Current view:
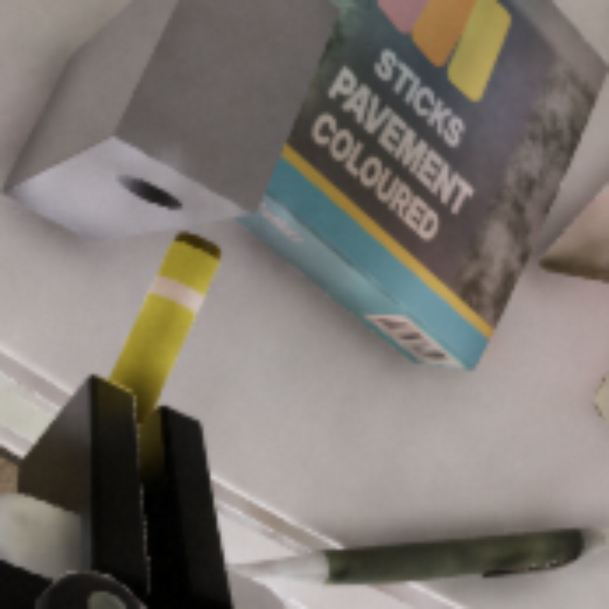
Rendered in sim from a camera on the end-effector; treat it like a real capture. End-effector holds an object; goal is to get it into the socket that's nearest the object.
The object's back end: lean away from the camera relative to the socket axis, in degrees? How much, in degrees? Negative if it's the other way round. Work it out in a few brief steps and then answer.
If it were straight, the object would be seen about 78° from end-on
It's seen about 78° from end-on
Its back end leans 78 - 78 = 0°
Answer: 0
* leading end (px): (200,241)
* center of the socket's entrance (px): (149,192)
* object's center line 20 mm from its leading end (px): (145,362)
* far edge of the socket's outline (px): (146,200)
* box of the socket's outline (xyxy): [116, 175, 182, 209]
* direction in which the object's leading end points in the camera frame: [0.40, -0.86, 0.31]
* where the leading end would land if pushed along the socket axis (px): (212,215)
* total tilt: 0°
